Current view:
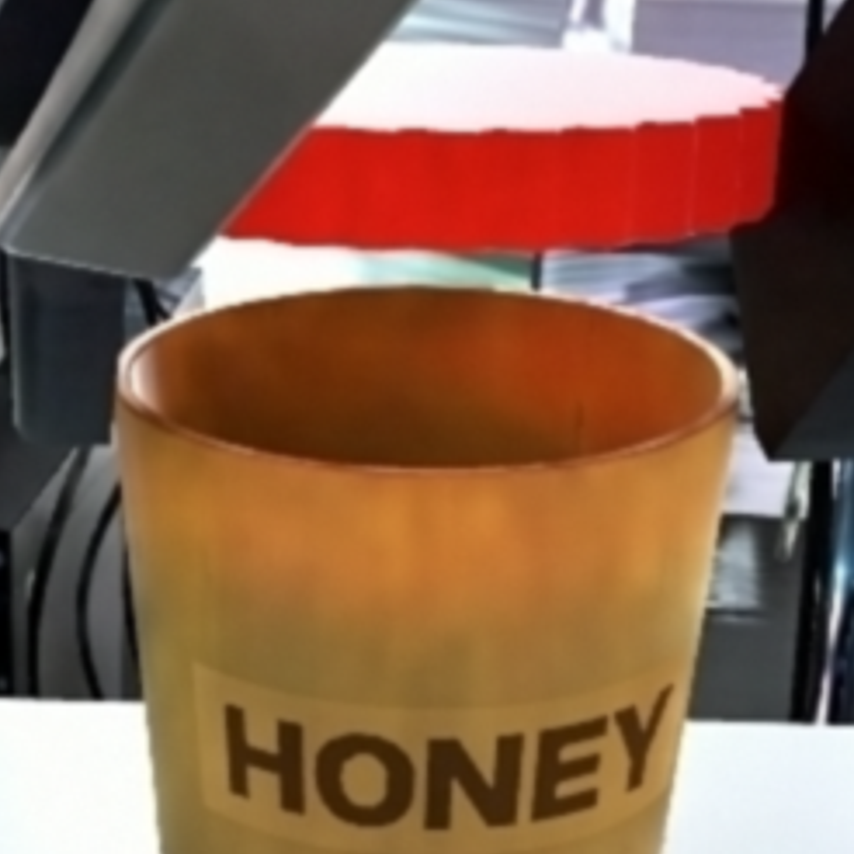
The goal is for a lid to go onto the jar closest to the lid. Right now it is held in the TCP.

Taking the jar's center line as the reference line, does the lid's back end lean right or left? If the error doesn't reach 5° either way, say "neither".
neither

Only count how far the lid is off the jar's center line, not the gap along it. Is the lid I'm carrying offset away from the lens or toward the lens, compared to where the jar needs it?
It's offset away from the lens.

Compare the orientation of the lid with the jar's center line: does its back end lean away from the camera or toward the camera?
away

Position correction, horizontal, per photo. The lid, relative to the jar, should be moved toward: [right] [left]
Right

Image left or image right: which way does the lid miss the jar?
Image left
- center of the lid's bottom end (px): [416, 188]
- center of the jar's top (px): [419, 365]
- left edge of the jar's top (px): [108, 357]
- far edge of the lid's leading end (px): [418, 137]
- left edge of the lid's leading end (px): [71, 180]
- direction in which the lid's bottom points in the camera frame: [0.01, 0.95, 0.31]

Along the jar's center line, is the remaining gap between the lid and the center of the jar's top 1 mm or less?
no
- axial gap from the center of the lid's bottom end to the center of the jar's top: 12.2 mm
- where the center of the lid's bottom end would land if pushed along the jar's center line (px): [410, 350]
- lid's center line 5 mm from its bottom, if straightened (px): [418, 119]
